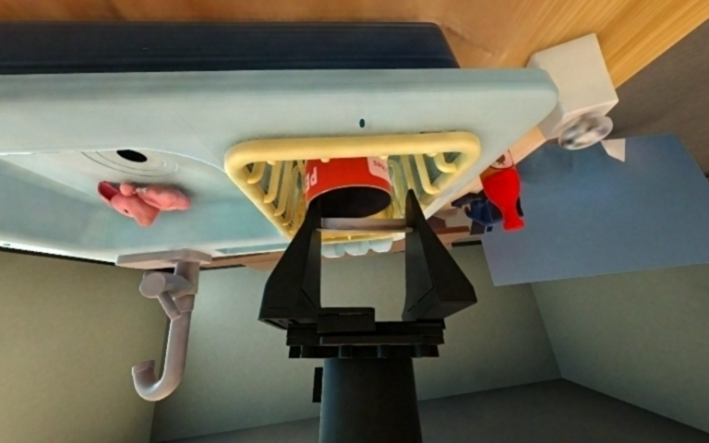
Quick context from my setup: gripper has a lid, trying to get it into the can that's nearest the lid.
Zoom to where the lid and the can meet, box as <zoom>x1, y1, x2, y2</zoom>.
<zoom>240, 120, 460, 340</zoom>
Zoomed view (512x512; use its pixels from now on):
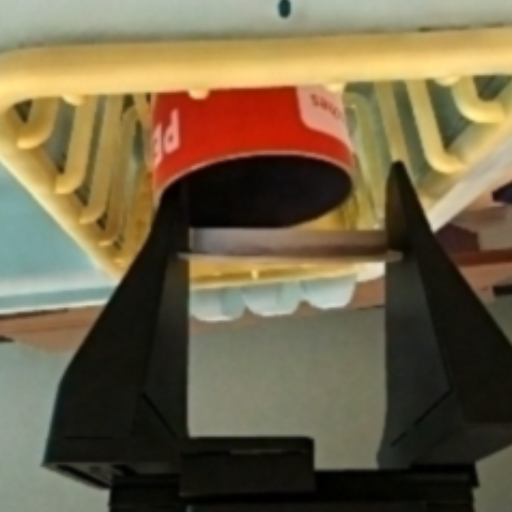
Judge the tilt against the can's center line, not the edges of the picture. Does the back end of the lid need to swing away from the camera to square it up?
No
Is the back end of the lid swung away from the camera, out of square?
Yes
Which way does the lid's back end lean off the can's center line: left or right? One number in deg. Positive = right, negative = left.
-7
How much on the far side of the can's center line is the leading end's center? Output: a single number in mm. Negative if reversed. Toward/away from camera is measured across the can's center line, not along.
0.8
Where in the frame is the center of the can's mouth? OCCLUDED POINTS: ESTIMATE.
(256, 198)
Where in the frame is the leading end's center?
(289, 228)
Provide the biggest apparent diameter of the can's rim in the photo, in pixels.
193
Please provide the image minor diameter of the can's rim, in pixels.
75
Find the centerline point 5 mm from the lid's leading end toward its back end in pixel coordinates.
(289, 245)
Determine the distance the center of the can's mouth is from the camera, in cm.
15.8 cm
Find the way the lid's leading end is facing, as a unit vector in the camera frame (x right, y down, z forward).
[0.01, -1.00, -0.01]
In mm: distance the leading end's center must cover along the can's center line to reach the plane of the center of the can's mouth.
10.5 mm
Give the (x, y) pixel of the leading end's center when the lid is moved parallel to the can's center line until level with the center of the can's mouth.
(285, 196)
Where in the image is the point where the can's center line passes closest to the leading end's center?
(260, 231)
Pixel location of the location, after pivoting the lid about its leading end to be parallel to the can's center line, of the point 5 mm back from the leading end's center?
(291, 244)
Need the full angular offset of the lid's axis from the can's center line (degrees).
20
